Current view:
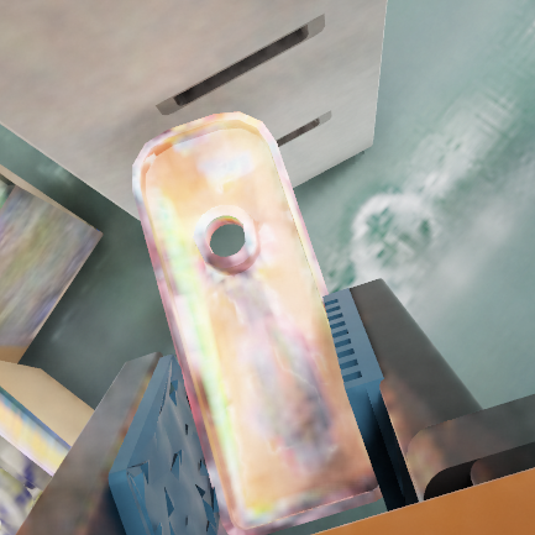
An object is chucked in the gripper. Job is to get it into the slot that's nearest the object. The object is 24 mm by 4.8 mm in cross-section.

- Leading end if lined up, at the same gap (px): [257, 94]
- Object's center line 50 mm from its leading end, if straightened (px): [342, 410]
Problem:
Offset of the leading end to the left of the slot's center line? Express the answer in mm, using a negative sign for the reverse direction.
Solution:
+11.8
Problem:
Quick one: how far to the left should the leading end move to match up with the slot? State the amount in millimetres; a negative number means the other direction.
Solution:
-11.8
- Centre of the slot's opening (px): [242, 67]
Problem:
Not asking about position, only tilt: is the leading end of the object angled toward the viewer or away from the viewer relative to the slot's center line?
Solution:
Away
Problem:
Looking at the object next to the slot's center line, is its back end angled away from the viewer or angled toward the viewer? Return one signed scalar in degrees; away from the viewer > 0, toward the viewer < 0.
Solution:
-6
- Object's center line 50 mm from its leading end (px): [286, 432]
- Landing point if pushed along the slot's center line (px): [178, 99]
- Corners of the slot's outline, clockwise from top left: [172, 97], [307, 24], [309, 37], [179, 107]
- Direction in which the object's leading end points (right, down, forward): [-0.27, -0.89, 0.35]
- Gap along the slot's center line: 5.6 mm
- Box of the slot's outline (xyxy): [172, 24, 309, 107]
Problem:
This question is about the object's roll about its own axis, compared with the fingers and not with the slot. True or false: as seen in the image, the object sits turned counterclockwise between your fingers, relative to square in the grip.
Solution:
False
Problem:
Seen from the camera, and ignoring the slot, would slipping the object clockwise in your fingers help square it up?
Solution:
No
